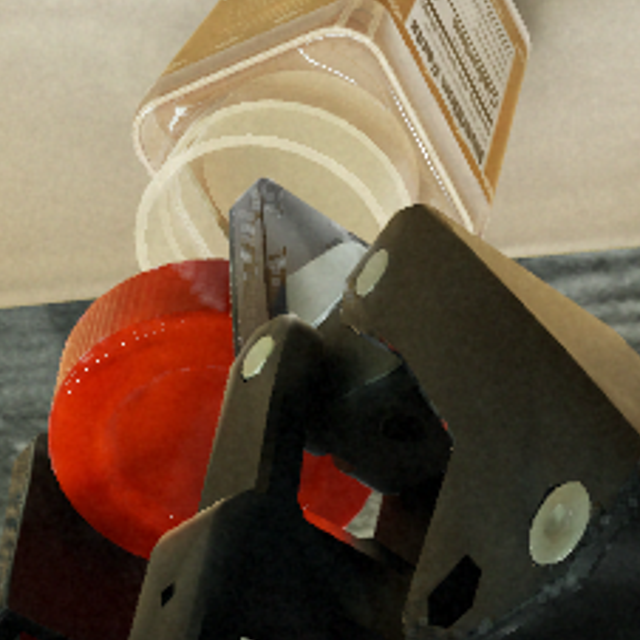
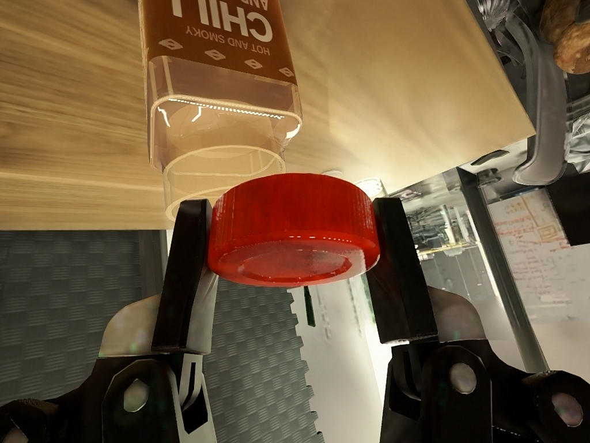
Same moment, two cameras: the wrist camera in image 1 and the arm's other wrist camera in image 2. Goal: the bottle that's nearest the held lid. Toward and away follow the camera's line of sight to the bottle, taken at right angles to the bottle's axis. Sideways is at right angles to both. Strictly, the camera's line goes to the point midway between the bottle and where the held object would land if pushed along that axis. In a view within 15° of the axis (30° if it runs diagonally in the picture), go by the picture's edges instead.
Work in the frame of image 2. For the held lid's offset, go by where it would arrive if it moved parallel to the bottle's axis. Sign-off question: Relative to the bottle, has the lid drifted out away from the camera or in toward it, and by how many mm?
In toward the camera, 7 mm

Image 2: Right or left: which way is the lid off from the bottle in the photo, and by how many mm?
Right, 17 mm

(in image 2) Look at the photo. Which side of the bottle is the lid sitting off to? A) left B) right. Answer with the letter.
B

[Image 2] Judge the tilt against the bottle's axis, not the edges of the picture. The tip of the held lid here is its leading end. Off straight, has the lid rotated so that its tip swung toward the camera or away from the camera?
Away from the camera

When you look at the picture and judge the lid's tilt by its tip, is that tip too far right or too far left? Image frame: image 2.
The tip is too far right.
